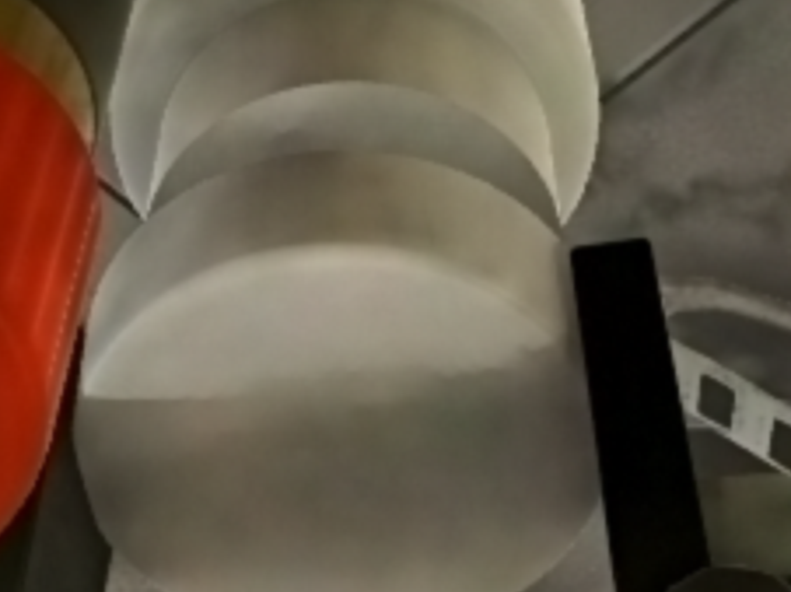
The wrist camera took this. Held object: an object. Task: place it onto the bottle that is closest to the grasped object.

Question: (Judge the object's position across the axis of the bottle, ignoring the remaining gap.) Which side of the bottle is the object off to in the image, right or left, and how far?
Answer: Left, 1 mm
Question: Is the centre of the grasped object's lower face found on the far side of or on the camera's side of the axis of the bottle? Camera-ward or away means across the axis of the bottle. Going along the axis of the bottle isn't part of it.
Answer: Far side
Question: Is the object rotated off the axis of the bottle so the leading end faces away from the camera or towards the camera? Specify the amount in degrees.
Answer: Towards, 3 degrees
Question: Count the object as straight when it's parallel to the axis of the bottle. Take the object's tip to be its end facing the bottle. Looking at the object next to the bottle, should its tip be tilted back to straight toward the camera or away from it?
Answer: Its tip should be tilted back away from the camera.
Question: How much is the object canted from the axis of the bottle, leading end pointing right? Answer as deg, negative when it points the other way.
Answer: 0
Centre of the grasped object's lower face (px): [344, 352]
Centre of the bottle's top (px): [352, 262]
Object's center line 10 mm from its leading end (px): [342, 431]
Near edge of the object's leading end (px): [348, 144]
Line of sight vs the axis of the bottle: 37 degrees
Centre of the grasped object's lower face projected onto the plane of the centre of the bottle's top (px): [345, 282]
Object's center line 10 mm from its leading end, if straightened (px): [342, 426]
